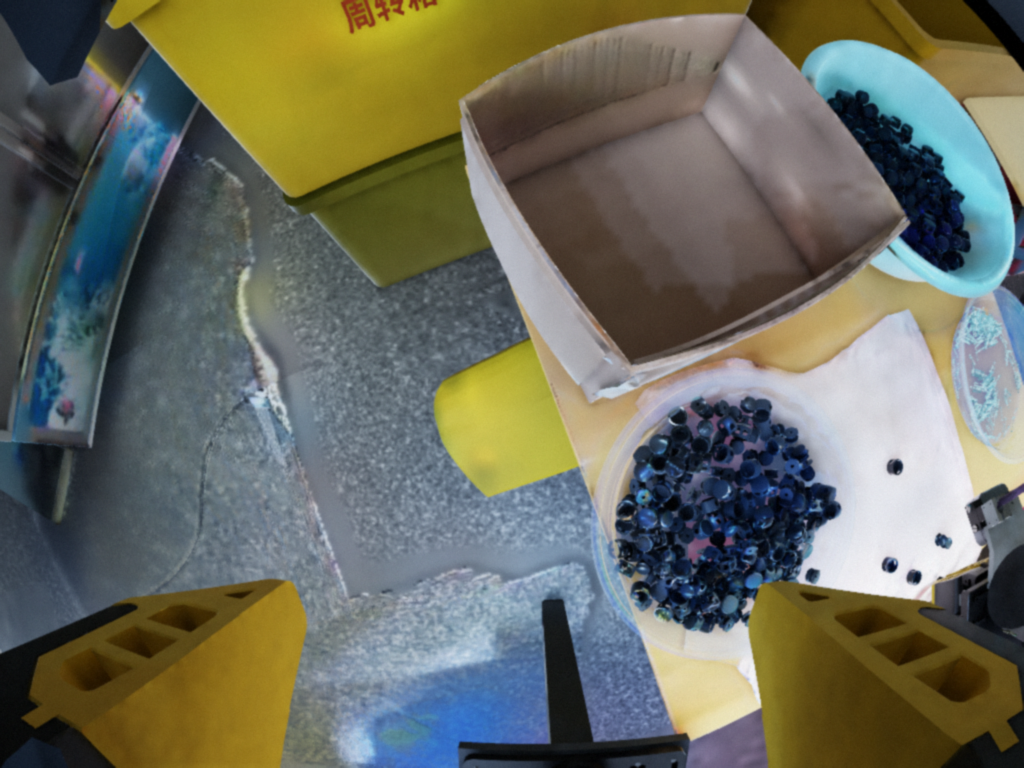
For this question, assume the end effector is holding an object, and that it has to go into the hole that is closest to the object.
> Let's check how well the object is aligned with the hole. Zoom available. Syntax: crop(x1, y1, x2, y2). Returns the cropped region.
crop(880, 530, 980, 630)
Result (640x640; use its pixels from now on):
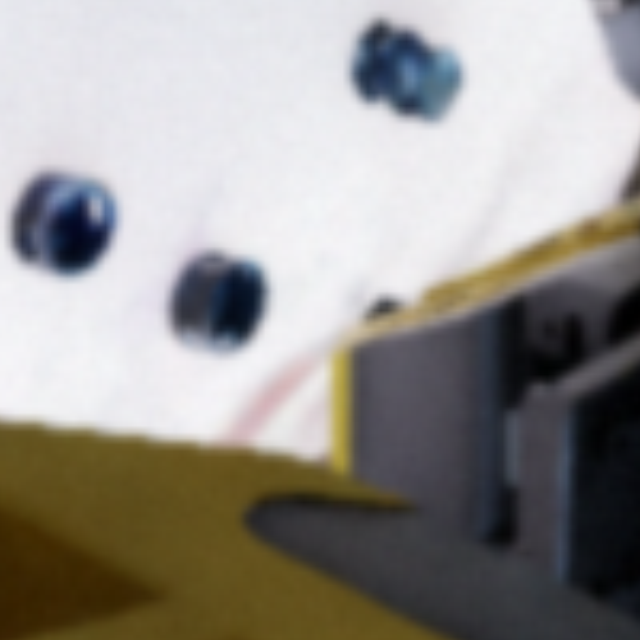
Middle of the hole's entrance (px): (237, 309)
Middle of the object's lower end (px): (379, 338)
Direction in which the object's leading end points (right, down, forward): [0.14, 0.15, 0.98]
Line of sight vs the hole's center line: 48°
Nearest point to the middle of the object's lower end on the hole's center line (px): (379, 348)
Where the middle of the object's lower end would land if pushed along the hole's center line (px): (237, 299)
